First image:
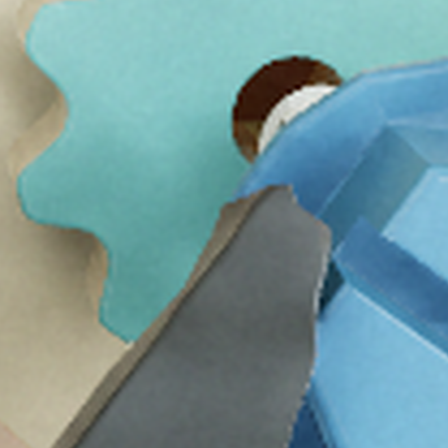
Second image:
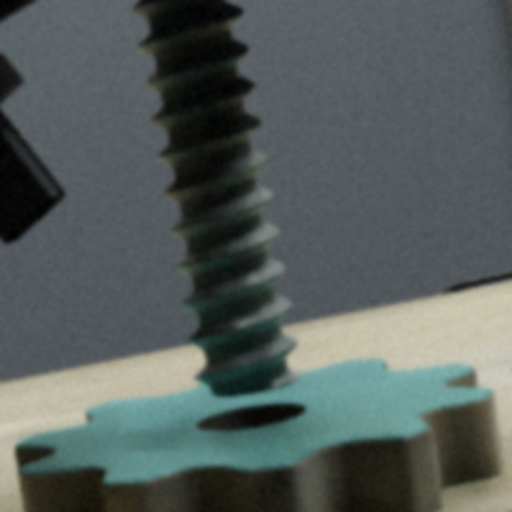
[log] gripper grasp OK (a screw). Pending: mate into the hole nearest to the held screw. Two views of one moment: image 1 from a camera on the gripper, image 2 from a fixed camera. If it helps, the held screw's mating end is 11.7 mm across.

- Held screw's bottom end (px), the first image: (315,138)
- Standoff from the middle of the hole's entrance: 3.3 mm
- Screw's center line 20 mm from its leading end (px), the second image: (222,207)
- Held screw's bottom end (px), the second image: (253,389)
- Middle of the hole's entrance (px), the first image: (292,118)
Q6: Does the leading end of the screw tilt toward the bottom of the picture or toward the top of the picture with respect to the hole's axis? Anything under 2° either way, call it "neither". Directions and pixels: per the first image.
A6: Down
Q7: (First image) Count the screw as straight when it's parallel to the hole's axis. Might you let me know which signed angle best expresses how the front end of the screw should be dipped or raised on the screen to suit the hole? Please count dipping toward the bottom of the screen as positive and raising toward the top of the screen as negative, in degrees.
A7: -3.6°
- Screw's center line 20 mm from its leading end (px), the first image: (364,193)
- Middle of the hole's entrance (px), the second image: (251,416)
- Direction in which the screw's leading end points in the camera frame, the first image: [-0.20, -0.07, 0.98]
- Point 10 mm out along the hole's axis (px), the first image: (319,148)
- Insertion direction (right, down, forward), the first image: [-0.25, -0.14, 0.96]
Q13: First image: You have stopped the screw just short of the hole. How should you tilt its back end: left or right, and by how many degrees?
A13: Right, 2.6°
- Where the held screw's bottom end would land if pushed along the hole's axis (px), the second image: (257,418)
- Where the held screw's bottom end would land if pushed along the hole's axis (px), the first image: (306,128)
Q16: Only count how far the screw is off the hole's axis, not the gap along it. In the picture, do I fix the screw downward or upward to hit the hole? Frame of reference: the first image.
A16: Fix it upward in the picture.
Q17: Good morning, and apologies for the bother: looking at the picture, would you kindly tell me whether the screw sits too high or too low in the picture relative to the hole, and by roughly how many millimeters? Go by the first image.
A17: Too low, by 1.1 mm
